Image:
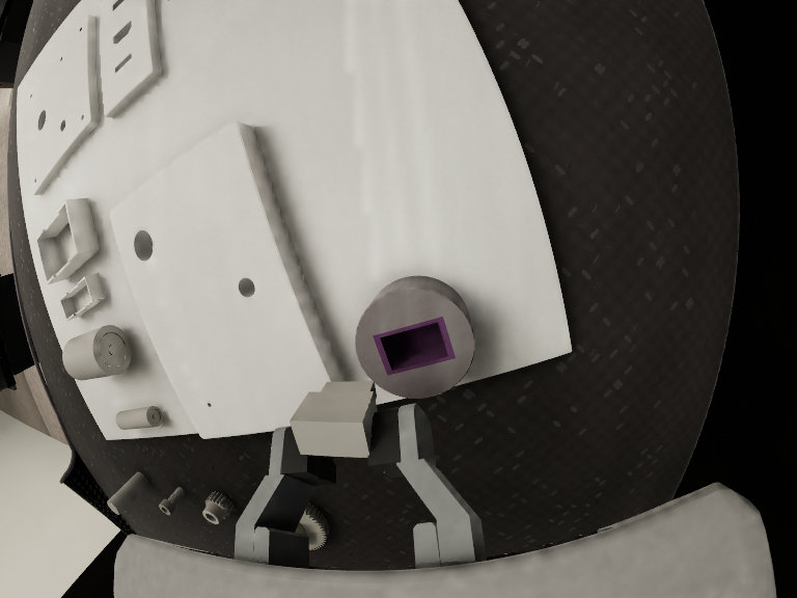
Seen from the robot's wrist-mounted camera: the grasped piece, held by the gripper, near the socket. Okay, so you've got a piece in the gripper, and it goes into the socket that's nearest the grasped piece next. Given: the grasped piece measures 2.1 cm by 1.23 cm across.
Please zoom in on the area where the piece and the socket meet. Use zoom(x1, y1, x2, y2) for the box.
zoom(270, 270, 510, 510)
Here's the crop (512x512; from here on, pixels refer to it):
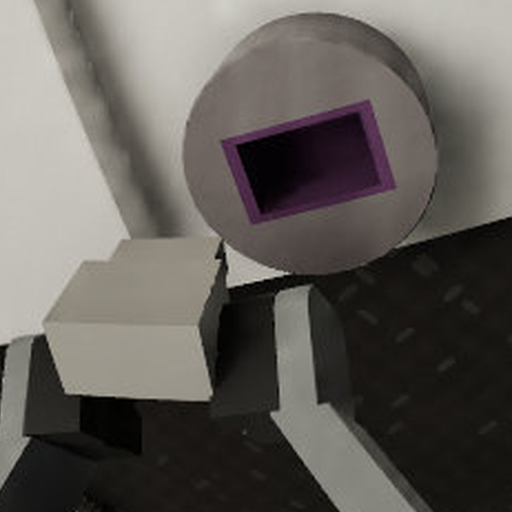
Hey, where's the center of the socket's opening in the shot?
(308, 165)
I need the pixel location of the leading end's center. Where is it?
(175, 260)
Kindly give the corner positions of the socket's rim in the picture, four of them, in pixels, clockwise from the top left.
(235, 145), (358, 111), (381, 184), (261, 215)
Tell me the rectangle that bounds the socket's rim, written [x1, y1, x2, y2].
[235, 111, 381, 215]
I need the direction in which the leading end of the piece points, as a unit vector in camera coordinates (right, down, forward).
[0.13, -0.28, 0.95]
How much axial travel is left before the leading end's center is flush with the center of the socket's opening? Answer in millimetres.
26.8 mm
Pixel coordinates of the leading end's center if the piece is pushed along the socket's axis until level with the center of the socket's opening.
(210, 190)
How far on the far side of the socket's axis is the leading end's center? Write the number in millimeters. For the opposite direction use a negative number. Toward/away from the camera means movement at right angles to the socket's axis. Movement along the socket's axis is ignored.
11.7
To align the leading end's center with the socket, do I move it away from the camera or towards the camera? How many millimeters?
towards, 11.7 mm
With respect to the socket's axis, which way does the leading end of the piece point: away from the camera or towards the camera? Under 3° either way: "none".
none
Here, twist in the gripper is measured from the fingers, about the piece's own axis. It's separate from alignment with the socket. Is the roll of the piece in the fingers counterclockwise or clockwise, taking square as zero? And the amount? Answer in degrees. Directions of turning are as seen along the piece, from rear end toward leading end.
clockwise, 12°
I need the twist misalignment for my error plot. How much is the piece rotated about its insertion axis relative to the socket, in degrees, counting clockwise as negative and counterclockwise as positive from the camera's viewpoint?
-12°
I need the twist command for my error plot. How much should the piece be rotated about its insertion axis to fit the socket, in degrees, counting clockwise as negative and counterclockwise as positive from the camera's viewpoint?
12°
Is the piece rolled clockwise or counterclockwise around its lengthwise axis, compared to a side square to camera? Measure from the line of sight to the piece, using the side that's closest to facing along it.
counterclockwise
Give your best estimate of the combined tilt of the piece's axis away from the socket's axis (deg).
1°
